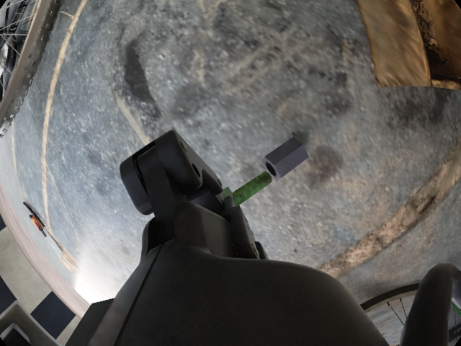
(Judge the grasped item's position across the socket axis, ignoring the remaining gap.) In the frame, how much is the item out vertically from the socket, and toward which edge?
4 mm, toward the bottom edge

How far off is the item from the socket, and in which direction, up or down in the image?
4 mm down

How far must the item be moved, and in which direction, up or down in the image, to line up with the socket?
4 mm up
